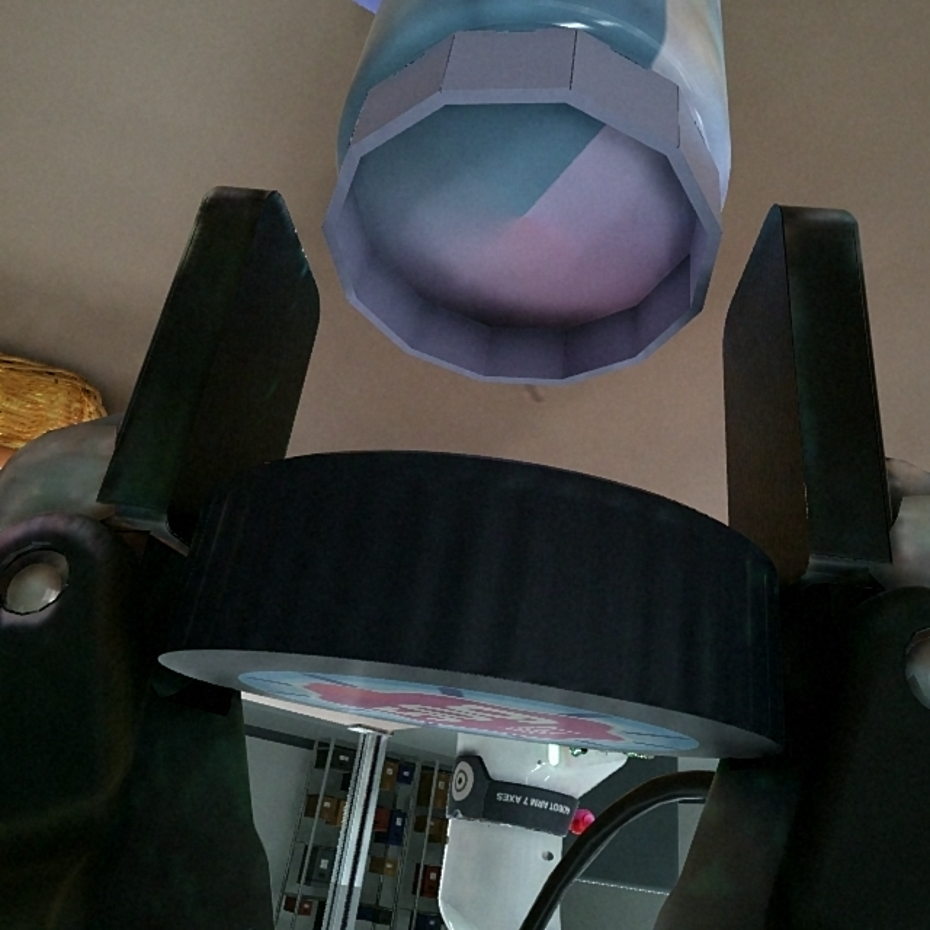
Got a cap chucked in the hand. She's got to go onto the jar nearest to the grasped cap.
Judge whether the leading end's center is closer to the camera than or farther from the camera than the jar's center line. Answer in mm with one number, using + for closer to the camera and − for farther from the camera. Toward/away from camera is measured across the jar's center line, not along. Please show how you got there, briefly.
Leading end at (482, 567), jar at (516, 269)
Gap along the axis ≈ 36.3 mm
Pushed straight on, it lands at (520, 287)
Its miss has a component of 17.0 px farther from the camera
Scale that way ≈ 6.1 px/mm
Offset = 17.0 / 6.1 = 2.8 mm
Final answer: -2.8
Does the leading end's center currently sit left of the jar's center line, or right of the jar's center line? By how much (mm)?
right, 0.7 mm
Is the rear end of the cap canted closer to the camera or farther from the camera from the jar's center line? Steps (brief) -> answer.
If it were straight, the cap would be seen about 69° from end-on
It's seen about 74° from end-on
Its rear end leans 74 - 69 = 5° farther from the camera, so its leading end points closer to the camera
Final answer: farther
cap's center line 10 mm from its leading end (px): (468, 674)
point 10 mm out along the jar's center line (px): (507, 335)
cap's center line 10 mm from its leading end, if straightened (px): (468, 672)
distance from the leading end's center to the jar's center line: 2.9 mm
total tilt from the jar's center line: 6 deg
